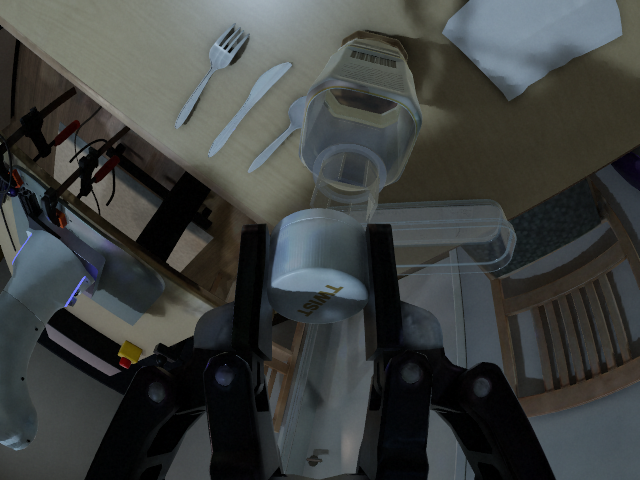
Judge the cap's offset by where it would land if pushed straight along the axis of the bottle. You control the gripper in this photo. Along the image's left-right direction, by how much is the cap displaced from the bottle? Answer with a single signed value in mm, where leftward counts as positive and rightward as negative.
+5.5 mm
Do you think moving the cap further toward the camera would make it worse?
Yes
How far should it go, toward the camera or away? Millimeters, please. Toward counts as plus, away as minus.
-2.7 mm
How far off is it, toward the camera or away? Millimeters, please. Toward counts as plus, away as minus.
+2.7 mm
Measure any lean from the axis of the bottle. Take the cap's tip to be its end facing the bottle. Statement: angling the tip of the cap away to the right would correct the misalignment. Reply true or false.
true
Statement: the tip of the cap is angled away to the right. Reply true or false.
false
